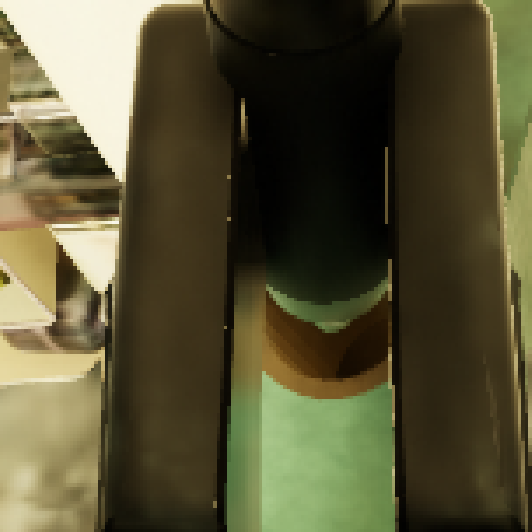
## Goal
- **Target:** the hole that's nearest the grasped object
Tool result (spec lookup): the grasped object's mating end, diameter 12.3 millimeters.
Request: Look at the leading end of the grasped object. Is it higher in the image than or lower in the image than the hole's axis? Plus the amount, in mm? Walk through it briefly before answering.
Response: Leading end at [332, 319], hole at [337, 303]
Gap along the axis ≈ 2.7 mm
Pushed straight in, it lands at [342, 330]
Its miss has a component of 27.9 px toward the bottom of the picture
Scale that way ≈ 11.26 px/mm
Offset = 27.9 / 11.26 = 2.5 mm
Final answer: lower, 2.5 mm
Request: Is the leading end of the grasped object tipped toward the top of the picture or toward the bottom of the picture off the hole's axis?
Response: down
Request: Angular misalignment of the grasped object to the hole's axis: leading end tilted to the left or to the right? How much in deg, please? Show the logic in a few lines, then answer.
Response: Leading end at [332, 319]
30 mm back along its center line: [313, 107]
If it were straight, that would be at [197, 165]
The difference has a component of 110.7 px to the right
At about 14.23 px/mm, that's 110.7 / 14.23 = 7.8 mm
Its rear end leans asin(7.8 / 30) = 15° that way, so its leading end points to the left
Final answer: left, 15 deg
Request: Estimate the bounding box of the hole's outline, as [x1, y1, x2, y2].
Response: [262, 228, 415, 380]
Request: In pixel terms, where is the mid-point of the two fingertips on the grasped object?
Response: [315, 78]
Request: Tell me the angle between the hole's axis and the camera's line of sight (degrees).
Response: 27 deg
